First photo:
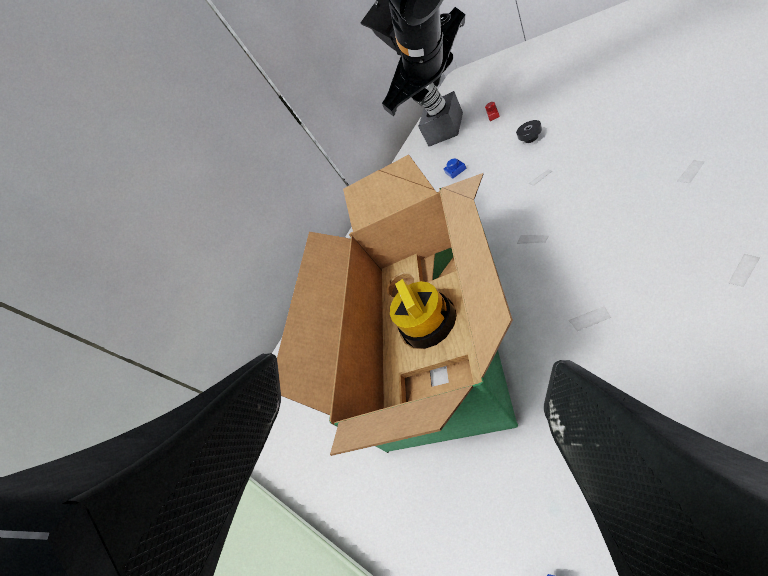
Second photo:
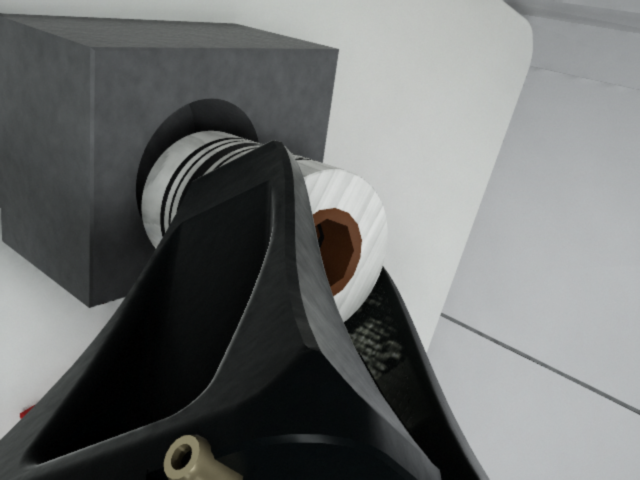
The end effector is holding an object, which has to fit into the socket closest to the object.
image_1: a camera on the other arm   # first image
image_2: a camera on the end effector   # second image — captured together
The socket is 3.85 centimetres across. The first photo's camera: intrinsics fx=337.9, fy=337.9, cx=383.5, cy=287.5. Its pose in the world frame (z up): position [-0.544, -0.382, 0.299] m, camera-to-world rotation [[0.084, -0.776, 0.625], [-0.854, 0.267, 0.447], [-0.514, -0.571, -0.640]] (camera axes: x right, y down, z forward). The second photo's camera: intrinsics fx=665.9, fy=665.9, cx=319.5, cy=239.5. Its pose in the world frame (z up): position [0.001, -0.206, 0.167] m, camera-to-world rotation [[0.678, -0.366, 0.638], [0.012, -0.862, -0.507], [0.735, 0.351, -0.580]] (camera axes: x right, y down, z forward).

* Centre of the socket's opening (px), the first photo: x=436, y=110
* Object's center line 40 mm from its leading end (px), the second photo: x=305, y=247
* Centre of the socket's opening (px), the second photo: x=202, y=175
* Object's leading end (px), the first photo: x=437, y=107
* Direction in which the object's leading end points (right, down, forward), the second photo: [-0.62, -0.28, 0.74]
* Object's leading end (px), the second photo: x=207, y=200

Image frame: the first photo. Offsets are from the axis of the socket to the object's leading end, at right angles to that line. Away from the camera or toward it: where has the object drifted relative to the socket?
Toward it

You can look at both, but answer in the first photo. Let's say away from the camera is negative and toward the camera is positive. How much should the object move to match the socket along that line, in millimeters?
-3.7 mm
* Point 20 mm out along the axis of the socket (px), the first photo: x=431, y=99
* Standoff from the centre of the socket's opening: 5.0 mm
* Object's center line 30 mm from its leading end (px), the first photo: x=427, y=94

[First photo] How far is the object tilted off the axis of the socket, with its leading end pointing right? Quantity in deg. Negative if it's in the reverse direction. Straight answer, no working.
9.4

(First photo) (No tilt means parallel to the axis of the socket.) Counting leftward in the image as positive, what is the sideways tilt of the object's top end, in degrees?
9.4°
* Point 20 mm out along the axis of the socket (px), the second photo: x=257, y=201

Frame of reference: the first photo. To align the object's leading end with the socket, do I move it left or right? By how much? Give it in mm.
Left, 3.3 mm

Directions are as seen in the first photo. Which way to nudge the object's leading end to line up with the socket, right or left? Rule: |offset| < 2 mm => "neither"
Left
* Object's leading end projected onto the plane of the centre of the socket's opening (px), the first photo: x=438, y=109
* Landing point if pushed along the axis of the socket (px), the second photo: x=194, y=194

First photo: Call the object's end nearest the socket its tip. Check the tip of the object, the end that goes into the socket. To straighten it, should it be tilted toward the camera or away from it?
Toward the camera

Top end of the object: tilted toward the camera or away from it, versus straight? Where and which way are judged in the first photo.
Toward
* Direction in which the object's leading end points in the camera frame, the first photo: [0.64, 0.40, 0.66]

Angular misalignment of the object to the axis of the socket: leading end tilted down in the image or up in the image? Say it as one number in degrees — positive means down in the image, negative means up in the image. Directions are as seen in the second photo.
0.7

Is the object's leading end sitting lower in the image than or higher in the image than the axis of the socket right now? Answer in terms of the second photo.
Lower

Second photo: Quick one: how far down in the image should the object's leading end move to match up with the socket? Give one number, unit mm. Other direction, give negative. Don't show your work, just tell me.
-5.0
